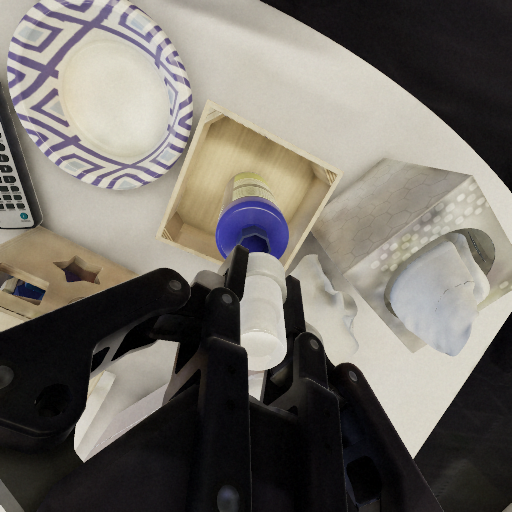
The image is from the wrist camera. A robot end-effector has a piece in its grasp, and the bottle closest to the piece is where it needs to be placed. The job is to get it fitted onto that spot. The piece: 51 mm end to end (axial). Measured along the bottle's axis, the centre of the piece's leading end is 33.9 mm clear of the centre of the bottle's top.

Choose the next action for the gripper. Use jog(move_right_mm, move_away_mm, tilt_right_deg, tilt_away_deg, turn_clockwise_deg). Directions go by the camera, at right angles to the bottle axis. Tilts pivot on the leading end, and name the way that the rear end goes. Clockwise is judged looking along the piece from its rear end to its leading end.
jog(-0.4, -0.3, 4, -4, 0)
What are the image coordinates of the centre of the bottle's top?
x=253, y=249
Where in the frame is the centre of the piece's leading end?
x=257, y=275
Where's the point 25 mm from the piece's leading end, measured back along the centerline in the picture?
x=257, y=306
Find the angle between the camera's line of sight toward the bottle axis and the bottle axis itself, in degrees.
23
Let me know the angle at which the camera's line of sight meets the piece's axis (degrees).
33
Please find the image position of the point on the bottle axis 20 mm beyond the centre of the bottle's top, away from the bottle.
x=255, y=263
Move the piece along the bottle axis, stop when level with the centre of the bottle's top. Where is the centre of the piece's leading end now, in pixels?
x=254, y=249
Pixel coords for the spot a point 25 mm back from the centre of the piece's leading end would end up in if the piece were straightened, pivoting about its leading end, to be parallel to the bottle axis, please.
x=261, y=302
